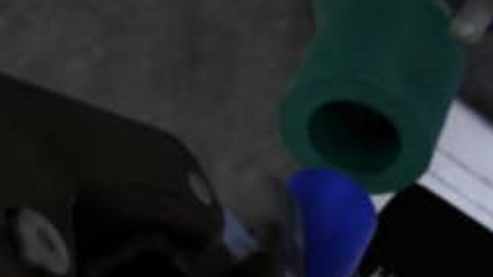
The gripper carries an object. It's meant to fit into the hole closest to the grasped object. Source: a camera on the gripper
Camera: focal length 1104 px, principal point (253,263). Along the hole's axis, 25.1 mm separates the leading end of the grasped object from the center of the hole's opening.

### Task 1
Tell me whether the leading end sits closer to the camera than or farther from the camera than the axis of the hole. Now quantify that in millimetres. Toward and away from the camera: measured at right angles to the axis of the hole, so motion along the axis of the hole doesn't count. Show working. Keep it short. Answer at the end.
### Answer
Leading end at (328,207), hole at (353,138)
Gap along the axis ≈ 25.1 mm
Pushed straight in, it lands at (370,108)
Its miss has a component of 34.2 px closer to the camera
Scale that way ≈ 3.92 px/mm
Offset = 34.2 / 3.92 = 8.7 mm
Answer: closer, 8.7 mm

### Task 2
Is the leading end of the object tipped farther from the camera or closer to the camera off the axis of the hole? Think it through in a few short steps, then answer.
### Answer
Leading end at (328,207)
10 mm back along its center line: (306,246)
If it were straight, that would be at (310,251)
The difference has a component of 2.9 px closer to the camera
At about 3.84 px/mm, that's 2.9 / 3.84 = 0.8 mm
Its tail end leans asin(0.8 / 10) = 5° that way, so its leading end points farther from the camera
Answer: farther
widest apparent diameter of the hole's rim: 98 px
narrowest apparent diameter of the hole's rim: 69 px
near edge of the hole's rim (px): (367,105)
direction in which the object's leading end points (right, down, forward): [0.40, -0.66, 0.64]
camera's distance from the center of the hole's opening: 20.7 cm
